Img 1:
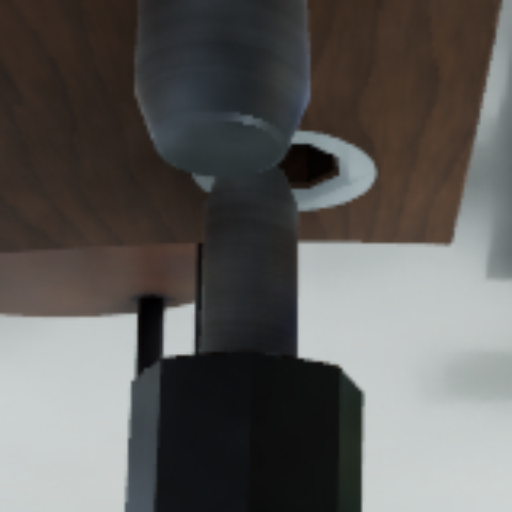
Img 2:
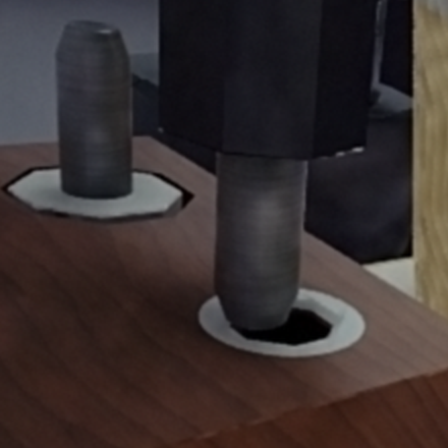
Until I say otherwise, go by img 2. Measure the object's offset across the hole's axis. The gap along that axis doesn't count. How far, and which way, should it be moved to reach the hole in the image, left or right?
3.3 mm right

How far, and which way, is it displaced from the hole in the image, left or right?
3.3 mm left

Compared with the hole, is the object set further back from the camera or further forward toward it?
Further forward

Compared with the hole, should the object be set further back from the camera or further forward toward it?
Further back
